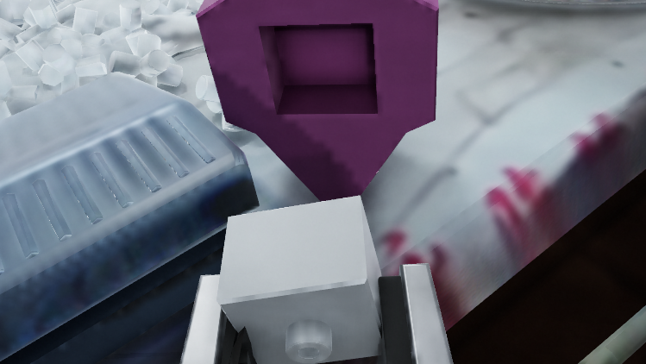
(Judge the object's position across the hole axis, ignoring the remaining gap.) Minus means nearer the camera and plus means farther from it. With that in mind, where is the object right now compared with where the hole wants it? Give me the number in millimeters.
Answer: +3.6 mm
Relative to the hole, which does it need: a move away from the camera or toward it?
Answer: toward
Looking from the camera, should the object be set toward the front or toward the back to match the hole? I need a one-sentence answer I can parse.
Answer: It should be set toward the front.
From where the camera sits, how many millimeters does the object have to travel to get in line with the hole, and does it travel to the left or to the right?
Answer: 3.2 mm, to the left
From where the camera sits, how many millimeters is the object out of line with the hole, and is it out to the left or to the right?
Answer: 3.2 mm, to the right
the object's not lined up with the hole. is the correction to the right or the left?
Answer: to the left
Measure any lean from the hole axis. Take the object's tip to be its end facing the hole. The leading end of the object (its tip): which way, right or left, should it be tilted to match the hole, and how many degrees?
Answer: Right, 7°
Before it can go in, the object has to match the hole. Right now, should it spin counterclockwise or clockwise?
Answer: clockwise
